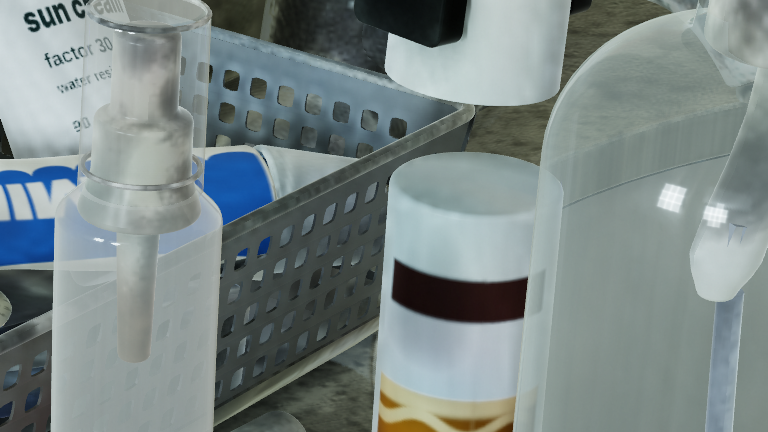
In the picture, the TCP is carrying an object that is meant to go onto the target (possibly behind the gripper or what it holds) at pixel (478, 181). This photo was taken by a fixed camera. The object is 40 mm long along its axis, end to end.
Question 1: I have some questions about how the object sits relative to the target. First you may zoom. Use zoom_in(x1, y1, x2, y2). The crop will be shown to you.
zoom_in(310, 0, 700, 390)
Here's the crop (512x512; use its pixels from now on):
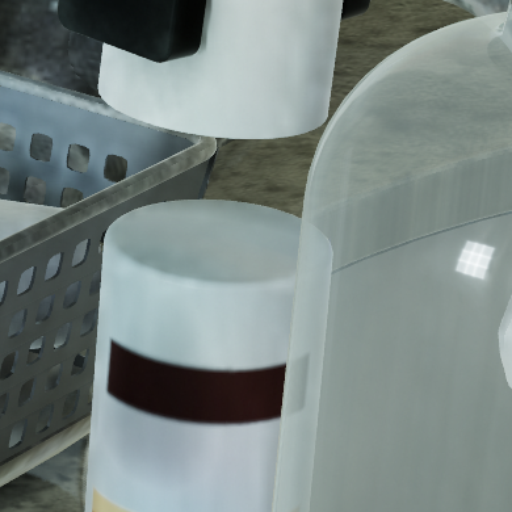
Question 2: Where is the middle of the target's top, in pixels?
(220, 238)
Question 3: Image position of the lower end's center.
(213, 101)
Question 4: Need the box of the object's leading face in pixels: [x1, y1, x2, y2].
[98, 65, 327, 139]
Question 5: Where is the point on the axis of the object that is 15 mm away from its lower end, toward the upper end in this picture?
(225, 4)
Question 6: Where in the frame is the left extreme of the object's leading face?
(96, 87)
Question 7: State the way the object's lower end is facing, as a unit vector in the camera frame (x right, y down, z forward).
[-0.11, 0.93, 0.34]
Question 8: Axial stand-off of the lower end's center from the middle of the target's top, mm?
21.3 mm
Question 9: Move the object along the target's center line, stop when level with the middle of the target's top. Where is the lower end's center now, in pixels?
(202, 235)
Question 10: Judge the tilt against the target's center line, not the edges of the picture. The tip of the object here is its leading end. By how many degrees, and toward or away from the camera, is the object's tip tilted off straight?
2 degrees, toward the camera.
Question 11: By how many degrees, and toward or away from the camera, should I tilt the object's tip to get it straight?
2 degrees, away from the camera.
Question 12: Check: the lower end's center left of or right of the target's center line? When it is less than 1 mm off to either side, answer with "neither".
left
